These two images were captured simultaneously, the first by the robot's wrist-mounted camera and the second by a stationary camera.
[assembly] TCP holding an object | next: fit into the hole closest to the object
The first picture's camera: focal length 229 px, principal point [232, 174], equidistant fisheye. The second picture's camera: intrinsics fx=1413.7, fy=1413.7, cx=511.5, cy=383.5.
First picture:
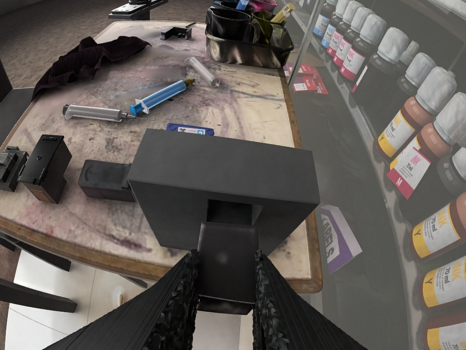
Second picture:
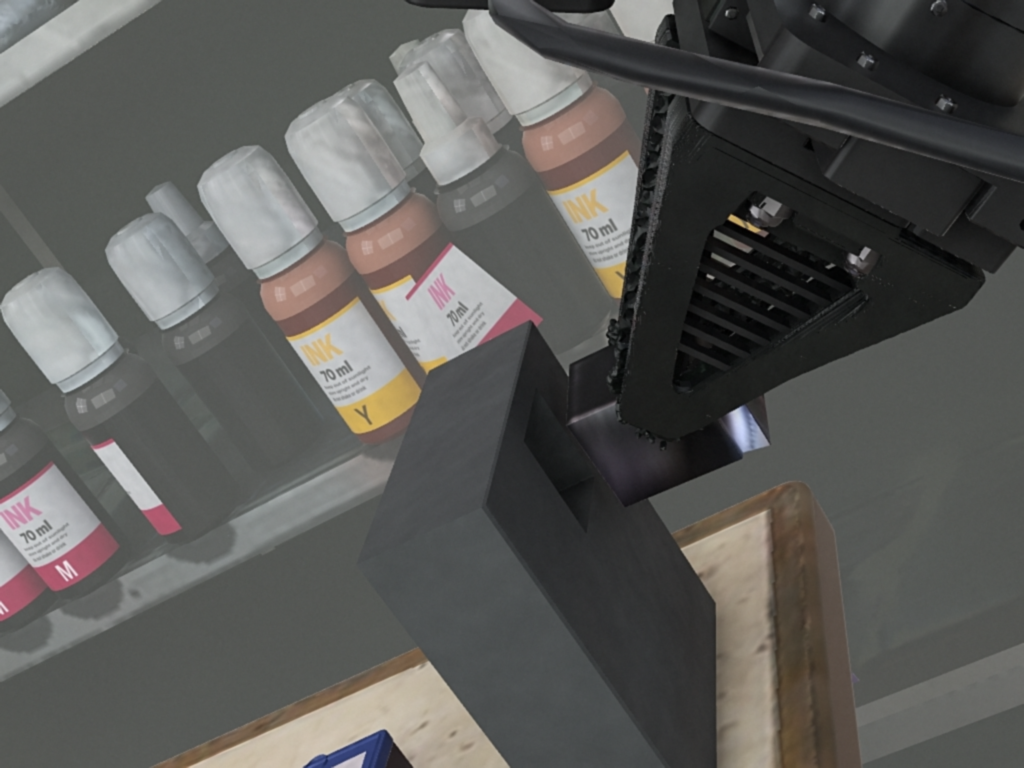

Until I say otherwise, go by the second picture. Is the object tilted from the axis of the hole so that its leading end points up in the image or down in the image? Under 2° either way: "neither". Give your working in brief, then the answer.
Leading end at [596, 435]
10 mm back along its center line: [633, 419]
If it were straight, that would be at [632, 418]
The difference has a component of 0.9 px down in the image
At about 4.27 px/mm, that's 0.9 / 4.27 = 0.2 mm
Its rear end leans asin(0.2 / 10) = 1° that way, so its leading end points up in the image
Final answer: neither
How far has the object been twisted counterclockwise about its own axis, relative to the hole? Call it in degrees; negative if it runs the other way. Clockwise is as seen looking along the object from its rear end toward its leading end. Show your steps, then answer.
Across its leading end, its midline runs from [566, 393] to [624, 475]
Matched to the hole, that would run from [567, 389] to [624, 480]
So it's rolled about 8° counterclockwise
Final answer: 8
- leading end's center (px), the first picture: [230, 234]
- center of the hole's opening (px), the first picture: [232, 215]
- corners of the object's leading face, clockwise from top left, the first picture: [201, 221], [258, 225], [253, 244], [208, 240]
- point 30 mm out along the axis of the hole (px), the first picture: [227, 273]
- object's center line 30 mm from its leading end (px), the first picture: [224, 296]
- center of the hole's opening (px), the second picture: [560, 459]
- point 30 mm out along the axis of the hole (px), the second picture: [670, 408]
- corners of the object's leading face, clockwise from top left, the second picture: [568, 363], [624, 444], [624, 508], [565, 425]
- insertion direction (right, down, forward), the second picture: [-0.84, 0.41, 0.34]
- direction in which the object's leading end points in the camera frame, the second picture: [-0.85, 0.39, 0.34]
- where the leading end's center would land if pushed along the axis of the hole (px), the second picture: [556, 453]
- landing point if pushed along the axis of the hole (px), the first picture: [232, 213]
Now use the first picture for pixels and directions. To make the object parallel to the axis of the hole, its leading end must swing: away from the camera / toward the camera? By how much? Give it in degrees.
away, 1°
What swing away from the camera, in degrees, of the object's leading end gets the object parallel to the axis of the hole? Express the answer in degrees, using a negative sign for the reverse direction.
1
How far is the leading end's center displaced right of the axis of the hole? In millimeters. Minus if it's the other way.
-0.1
